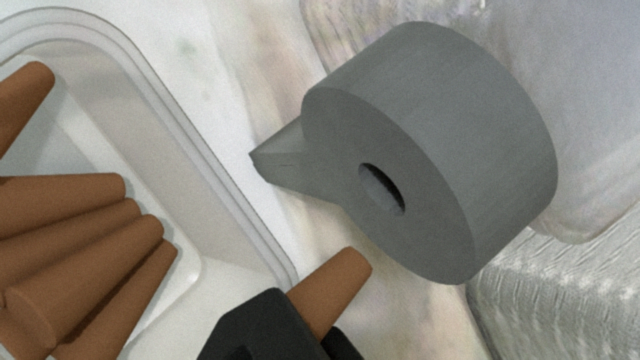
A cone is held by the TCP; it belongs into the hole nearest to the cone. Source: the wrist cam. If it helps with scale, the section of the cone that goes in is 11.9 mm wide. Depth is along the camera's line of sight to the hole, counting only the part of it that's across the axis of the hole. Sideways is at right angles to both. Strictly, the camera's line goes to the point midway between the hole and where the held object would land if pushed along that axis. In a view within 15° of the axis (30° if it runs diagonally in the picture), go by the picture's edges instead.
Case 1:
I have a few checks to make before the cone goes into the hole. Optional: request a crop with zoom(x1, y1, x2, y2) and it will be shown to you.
zoom(270, 100, 500, 330)
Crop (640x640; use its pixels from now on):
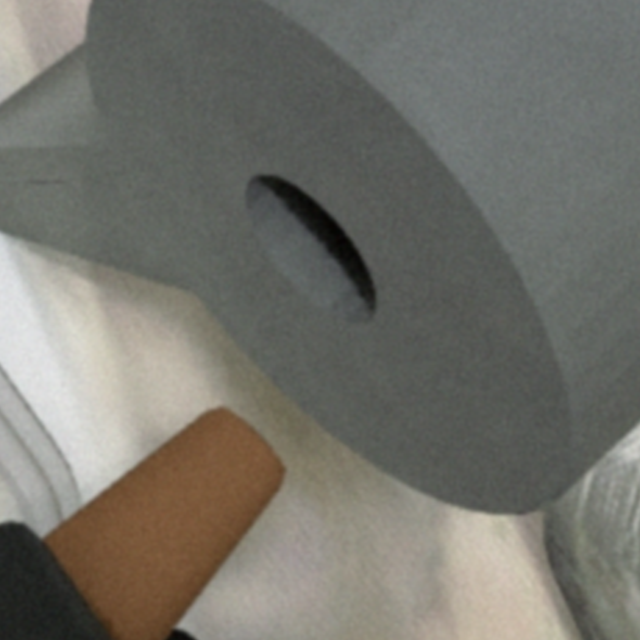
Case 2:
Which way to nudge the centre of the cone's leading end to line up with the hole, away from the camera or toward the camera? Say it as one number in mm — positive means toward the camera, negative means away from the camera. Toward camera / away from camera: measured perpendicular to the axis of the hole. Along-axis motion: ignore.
-2
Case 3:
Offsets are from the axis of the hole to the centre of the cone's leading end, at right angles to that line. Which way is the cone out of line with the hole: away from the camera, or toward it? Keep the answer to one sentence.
It is out of line toward the camera.
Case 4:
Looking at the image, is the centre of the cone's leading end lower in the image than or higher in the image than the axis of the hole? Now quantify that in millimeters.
8 mm lower
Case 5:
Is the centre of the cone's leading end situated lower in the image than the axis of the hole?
Yes
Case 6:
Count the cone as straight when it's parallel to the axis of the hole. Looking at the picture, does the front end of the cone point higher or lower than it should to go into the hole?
higher
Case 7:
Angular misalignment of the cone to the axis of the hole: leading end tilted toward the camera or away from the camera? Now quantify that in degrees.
12 deg toward
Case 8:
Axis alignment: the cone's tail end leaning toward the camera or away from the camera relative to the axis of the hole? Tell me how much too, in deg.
12 deg away
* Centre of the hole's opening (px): [309, 249]
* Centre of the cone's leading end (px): [256, 436]
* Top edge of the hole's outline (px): [249, 179]
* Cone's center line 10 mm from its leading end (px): [160, 533]
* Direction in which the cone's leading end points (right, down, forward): [0.71, -0.69, 0.16]
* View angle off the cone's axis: 83 deg
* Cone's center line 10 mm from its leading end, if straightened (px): [156, 522]
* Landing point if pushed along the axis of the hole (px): [387, 322]
